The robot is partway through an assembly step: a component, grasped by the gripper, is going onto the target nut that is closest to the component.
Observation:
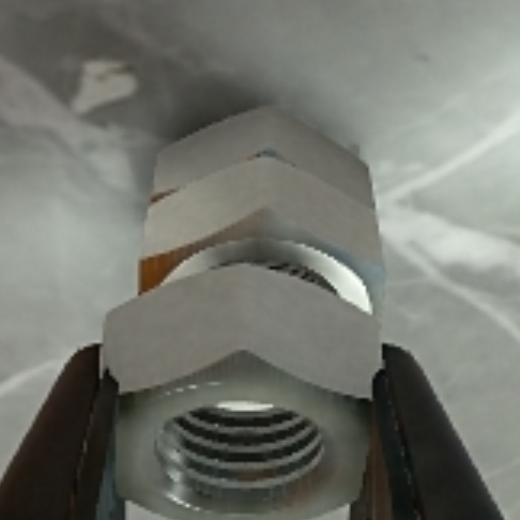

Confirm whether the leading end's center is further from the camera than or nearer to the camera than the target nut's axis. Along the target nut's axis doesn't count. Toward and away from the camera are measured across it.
Nearer
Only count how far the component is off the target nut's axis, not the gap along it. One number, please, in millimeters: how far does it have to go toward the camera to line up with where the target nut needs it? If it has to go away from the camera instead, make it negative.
-2.5 mm
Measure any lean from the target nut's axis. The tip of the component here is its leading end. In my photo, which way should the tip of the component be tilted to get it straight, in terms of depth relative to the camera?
Away from the camera
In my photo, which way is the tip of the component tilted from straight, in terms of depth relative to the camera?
Toward the camera
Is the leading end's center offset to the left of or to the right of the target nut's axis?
Left
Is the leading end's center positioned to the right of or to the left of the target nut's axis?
Left
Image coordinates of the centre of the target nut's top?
(259, 331)
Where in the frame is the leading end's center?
(240, 355)
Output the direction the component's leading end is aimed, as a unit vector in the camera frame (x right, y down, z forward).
[0.01, -0.53, 0.85]
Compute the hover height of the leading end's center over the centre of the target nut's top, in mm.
6.6
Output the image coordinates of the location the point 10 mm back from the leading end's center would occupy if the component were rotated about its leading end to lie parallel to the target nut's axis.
(238, 429)
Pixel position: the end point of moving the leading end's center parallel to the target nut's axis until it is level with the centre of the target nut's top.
(241, 311)
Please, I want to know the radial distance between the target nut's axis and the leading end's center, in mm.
3.0
